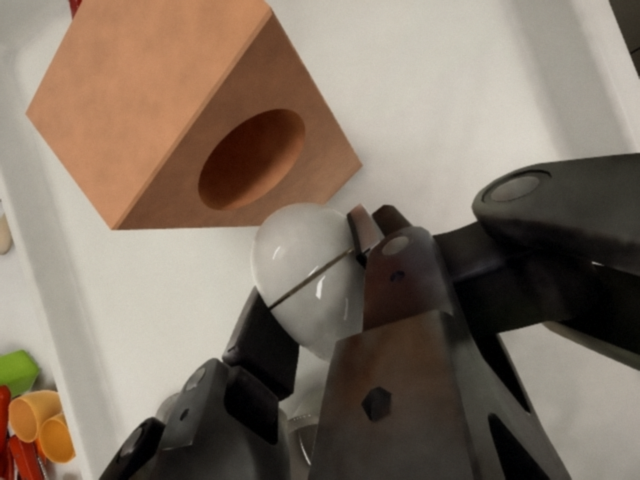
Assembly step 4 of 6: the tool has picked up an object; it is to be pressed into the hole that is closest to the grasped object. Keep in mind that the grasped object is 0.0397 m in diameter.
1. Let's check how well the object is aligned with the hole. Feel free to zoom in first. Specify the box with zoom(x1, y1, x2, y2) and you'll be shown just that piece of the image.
zoom(100, 40, 490, 430)
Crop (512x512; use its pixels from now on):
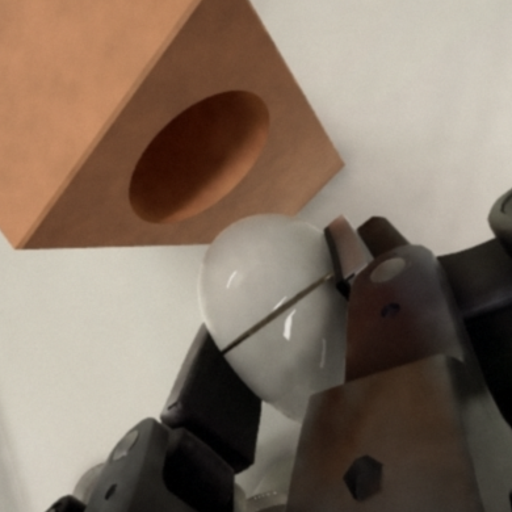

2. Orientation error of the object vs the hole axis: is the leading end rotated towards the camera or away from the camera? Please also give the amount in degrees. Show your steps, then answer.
If it were straight, the object would be seen about 71° from end-on
It's seen about 74° from end-on
Its rear end leans 74 - 71 = 3° away from the camera, so its leading end points towards the camera
Answer: towards, 3°

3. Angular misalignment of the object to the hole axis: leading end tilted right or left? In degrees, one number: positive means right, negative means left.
6

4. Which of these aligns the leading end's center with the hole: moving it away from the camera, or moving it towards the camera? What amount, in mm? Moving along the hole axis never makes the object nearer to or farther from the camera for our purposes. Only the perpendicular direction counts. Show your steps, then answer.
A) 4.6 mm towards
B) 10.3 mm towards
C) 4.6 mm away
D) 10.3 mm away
Leading end at (230, 228), hole at (206, 165)
Gap along the axis ≈ 12.3 mm
Pushed straight in, it lands at (201, 195)
Its miss has a component of 19.5 px away from the camera
Scale that way ≈ 1.9 px/mm
Offset = 19.5 / 1.9 = 10.3 mm
Answer: B

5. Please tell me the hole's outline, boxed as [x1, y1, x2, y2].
[129, 90, 269, 223]

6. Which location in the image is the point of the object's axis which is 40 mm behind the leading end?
(319, 352)

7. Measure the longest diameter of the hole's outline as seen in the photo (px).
171 px

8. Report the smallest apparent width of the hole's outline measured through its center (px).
92 px

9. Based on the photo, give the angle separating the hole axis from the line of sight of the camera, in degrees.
61°

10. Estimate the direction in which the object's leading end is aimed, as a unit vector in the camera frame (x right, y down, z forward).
[-0.59, -0.80, 0.10]

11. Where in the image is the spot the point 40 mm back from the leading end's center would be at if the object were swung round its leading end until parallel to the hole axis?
(331, 343)

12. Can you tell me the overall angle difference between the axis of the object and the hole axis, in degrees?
6°
